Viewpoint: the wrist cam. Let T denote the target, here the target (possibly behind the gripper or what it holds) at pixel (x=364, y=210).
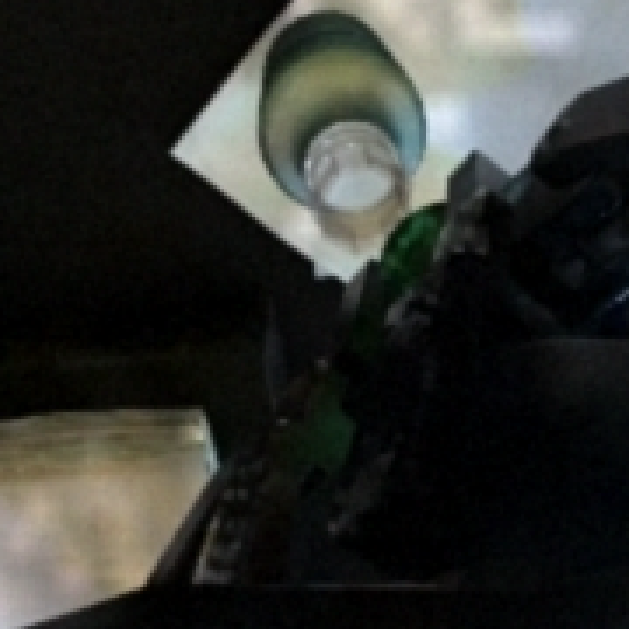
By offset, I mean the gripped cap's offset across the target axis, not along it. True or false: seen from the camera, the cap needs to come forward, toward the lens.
True

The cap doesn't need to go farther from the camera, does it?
No, it doesn't.

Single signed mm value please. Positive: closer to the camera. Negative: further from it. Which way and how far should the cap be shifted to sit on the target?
7

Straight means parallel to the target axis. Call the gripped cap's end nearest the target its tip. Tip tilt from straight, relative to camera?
13° toward the camera.

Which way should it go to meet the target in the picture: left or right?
Left
